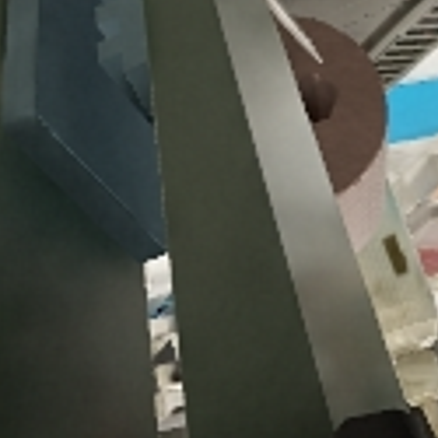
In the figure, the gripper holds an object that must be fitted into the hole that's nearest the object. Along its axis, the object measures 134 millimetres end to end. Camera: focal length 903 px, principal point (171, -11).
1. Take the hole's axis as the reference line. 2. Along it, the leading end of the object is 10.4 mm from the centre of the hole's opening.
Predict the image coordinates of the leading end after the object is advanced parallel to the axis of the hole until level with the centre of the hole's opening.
(280, 105)
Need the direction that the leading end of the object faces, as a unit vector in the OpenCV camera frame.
[0.38, 0.50, 0.78]
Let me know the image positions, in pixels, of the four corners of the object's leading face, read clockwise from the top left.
(226, 105), (321, 59), (323, 63), (228, 109)
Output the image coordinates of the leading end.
(274, 84)
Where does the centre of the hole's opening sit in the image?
(280, 107)
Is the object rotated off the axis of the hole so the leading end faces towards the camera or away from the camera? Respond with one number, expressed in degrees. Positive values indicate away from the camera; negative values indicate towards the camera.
-6.3
